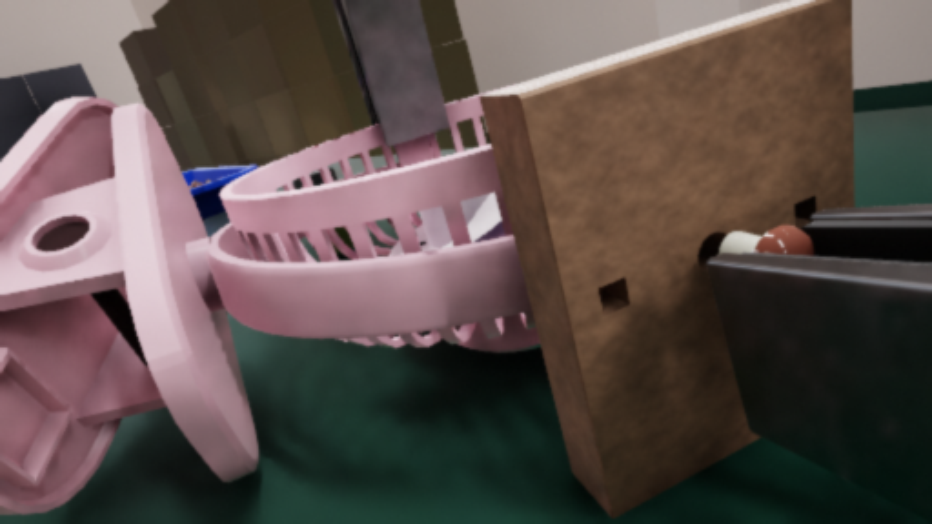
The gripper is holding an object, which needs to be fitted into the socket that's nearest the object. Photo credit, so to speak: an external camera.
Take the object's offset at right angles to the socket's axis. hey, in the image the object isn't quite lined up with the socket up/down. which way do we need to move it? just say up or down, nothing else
down
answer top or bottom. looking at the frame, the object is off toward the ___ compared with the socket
top
